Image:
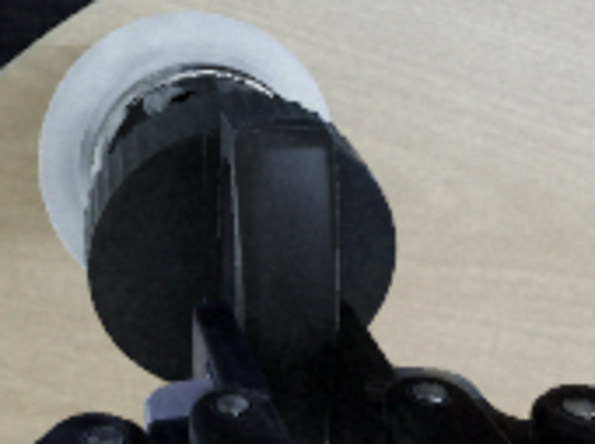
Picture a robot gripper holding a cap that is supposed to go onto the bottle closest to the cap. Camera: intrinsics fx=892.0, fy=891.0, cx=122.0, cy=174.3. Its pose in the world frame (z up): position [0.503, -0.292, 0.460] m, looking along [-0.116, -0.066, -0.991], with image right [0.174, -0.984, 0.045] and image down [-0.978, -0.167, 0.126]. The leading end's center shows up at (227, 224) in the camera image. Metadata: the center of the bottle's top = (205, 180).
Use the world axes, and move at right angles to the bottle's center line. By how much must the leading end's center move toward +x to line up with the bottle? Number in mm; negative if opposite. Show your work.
Move to the right ≈ -2.6 mm, along [0.17, -0.98, 0.00]
Move toward the bottom of the picture ≈ -8.1 mm, along [-0.98, -0.17, 0.00]
x: -2.6 × 0.17 + -8.1 × -0.98 = 7.5 mm
Answer: 7.5
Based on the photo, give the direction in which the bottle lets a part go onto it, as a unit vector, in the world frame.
[0.00, 0.00, -1.00]
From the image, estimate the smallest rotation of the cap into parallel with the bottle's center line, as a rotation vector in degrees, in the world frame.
[-4, 17, 0]
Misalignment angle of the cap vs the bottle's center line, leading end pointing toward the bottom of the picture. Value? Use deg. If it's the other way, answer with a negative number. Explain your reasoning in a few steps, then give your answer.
Leading end at (227, 224)
50 mm back along its center line: (271, 347)
If it were straight, that would be at (271, 274)
The difference has a component of 76.1 px toward the bottom of the picture
At about 5.22 px/mm, that's 76.1 / 5.22 = 14.6 mm
Its tail end leans asin(14.6 / 50) = 17° that way, so its leading end points toward the top of the picture
Answer: -17
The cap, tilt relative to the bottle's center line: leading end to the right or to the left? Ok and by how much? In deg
1 deg left
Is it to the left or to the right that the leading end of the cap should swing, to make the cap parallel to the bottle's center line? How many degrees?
1 deg right
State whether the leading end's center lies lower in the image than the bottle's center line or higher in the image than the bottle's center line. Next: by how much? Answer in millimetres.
8.1 mm lower
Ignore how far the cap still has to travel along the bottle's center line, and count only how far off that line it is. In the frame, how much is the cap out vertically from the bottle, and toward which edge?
8.1 mm, toward the bottom edge
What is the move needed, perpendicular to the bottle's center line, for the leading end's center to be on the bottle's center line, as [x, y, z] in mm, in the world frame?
[7.5, 4.0, 0.0]
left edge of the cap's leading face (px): (82, 227)
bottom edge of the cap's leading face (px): (218, 345)
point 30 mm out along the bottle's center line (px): (223, 197)
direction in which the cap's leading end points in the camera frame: [-0.06, -0.41, 0.91]
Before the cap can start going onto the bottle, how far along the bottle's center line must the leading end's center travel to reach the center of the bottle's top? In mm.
Hard to tell when looking along the axis: about 4 to 28 mm. A look from the side would help.
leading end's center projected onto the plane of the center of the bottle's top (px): (215, 210)
